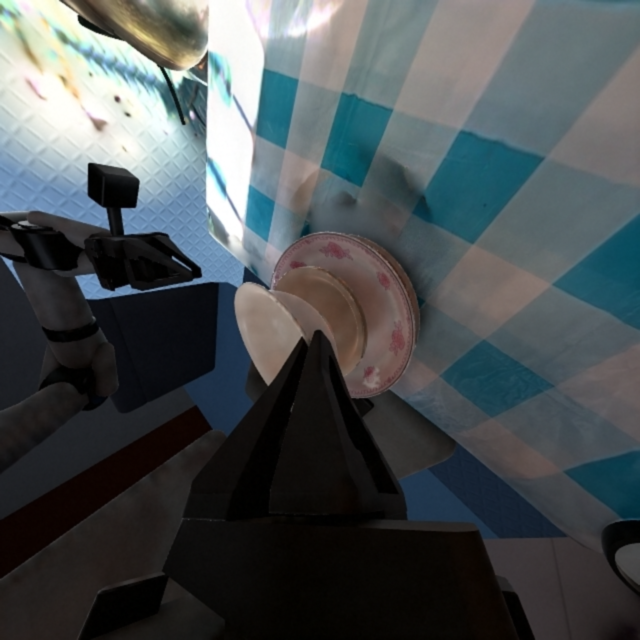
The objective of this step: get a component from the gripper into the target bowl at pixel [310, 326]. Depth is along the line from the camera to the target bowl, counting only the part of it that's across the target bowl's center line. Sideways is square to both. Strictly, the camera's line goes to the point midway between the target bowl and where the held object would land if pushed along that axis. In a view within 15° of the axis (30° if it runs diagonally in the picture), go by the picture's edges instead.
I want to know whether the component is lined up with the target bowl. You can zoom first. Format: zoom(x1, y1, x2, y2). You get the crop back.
zoom(260, 220, 510, 470)
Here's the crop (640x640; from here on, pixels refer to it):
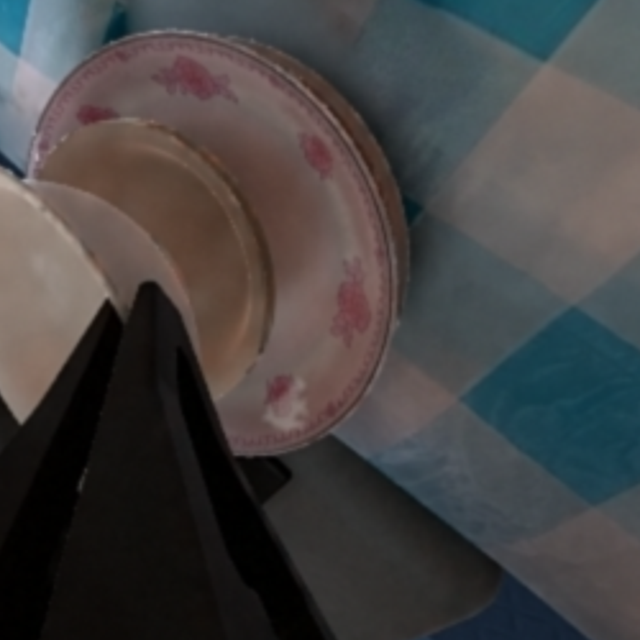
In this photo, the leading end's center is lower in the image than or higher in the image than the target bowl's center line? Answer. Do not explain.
Lower
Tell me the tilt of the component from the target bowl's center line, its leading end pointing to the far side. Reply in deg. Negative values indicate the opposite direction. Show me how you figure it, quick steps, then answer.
Leading end at [141, 287]
30 mm back along its center line: [70, 329]
If it were straight, that would be at [78, 323]
The difference has a component of 11.2 px to the far side
At about 1.93 px/mm, that's 11.2 / 1.93 = 5.8 mm
Its tail end leans asin(5.8 / 30) = 11° that way, so its leading end points to the near side
Answer: -11
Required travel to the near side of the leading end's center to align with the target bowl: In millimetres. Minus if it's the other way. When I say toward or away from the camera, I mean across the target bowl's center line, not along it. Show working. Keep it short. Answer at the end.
Leading end at [141, 287], target bowl at [129, 272]
Gap along the axis ≈ 14.1 mm
Pushed straight in, it lands at [165, 273]
Its miss has a component of 30.8 px to the near side
Scale that way ≈ 1.9 px/mm
Offset = 30.8 / 1.9 = 16.2 mm
Answer: -16.2
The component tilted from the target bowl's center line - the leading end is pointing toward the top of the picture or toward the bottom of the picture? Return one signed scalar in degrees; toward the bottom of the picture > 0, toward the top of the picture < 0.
-1
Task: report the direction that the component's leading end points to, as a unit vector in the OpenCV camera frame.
[0.71, -0.40, 0.58]
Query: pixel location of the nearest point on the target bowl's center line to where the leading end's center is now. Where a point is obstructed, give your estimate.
[104, 285]
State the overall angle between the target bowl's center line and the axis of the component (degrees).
11°
